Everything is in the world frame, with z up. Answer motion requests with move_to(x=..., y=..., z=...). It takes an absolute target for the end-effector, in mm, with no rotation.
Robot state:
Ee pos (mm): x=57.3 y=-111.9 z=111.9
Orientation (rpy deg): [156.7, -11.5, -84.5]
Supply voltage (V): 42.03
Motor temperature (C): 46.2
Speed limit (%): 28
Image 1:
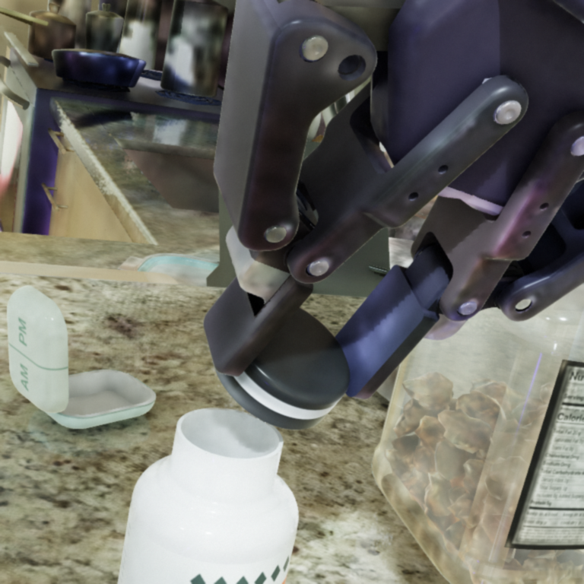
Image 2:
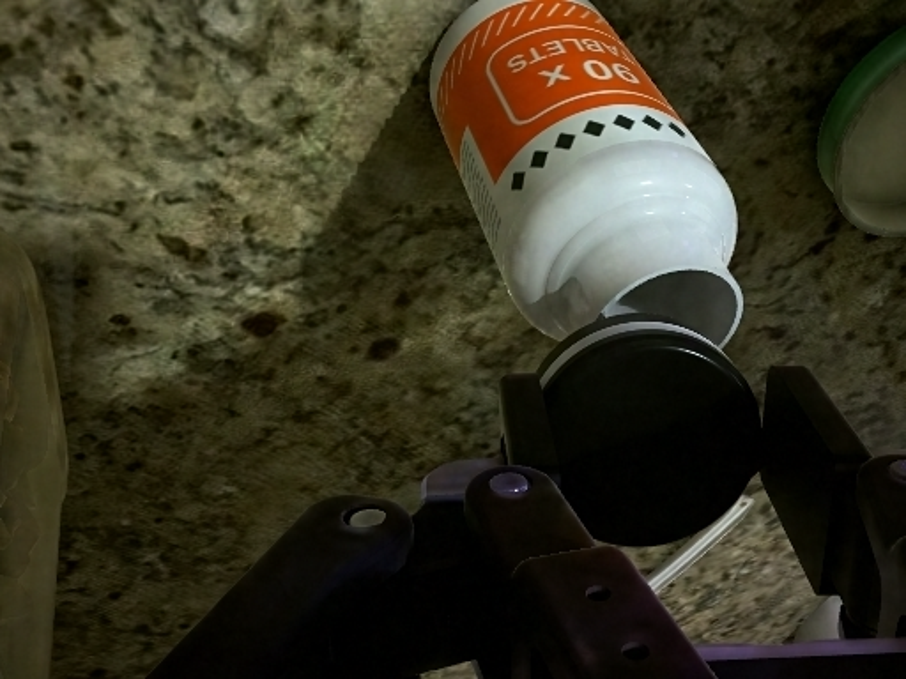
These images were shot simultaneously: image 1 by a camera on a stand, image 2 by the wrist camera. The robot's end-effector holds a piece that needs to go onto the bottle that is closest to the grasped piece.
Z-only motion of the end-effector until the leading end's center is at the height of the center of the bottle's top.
move_to(x=57.3, y=-111.9, z=96.1)
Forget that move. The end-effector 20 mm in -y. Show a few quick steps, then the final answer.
Now at x=57.3 y=-111.9 z=111.9
Move by x=0.0 y=-20.0 z=0.0
x: 57.3 + 0.0 = 57.3
y: -111.9 - 20.0 = -131.9
z: 111.9 + 0.0 = 111.9
Answer: move_to(x=57.3, y=-131.9, z=111.9)
